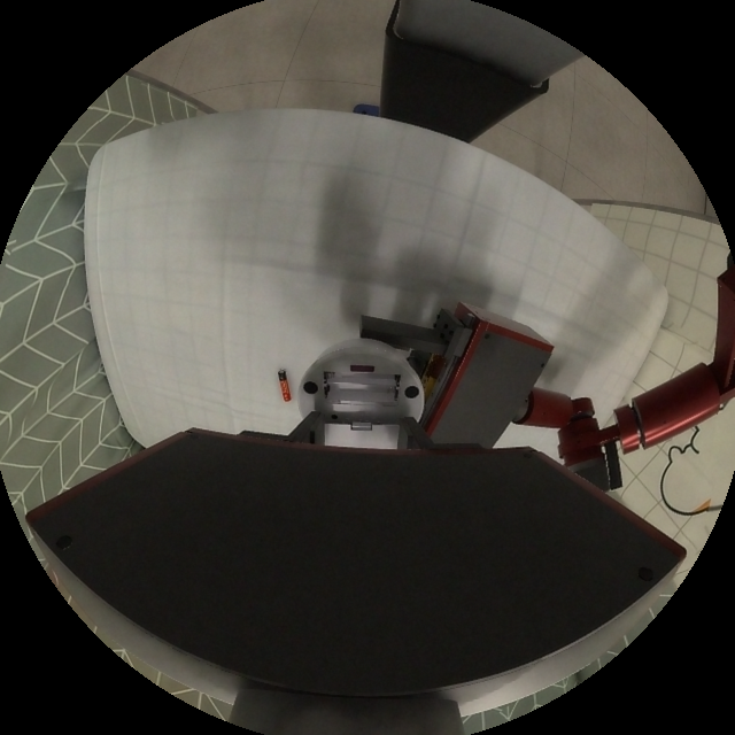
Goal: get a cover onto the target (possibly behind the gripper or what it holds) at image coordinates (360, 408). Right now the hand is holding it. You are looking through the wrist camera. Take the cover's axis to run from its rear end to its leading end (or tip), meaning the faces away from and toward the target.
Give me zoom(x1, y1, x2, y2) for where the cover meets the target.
zoom(250, 290, 460, 500)
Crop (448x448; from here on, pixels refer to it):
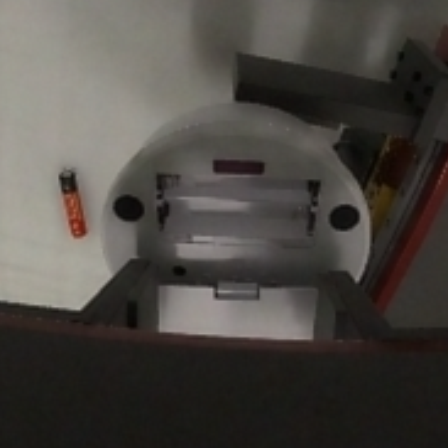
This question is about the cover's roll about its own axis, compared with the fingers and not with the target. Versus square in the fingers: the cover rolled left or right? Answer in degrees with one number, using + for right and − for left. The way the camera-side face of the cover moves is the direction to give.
-3
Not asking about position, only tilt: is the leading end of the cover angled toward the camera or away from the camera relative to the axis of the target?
away
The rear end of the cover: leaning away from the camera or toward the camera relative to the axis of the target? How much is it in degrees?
toward, 12°
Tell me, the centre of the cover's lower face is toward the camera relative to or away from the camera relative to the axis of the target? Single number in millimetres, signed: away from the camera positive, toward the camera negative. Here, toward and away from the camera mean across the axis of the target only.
9.3
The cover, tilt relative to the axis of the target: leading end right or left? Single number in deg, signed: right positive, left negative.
1
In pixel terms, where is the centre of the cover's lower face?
(237, 284)
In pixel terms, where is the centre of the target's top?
(234, 252)
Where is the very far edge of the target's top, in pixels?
(230, 343)
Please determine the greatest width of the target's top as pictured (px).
271 px
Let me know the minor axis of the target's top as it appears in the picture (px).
213 px
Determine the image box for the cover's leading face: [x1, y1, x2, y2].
[218, 281, 256, 288]
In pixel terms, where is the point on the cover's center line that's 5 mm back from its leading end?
(237, 293)
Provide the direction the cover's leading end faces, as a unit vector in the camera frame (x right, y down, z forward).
[0.02, -0.31, 0.95]
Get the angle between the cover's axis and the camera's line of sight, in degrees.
30°
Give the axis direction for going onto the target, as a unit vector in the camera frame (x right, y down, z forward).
[0.01, -0.51, 0.86]
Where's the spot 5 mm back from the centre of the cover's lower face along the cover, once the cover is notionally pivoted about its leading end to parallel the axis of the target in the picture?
(237, 295)
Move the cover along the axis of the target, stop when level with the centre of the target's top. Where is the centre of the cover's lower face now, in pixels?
(238, 274)
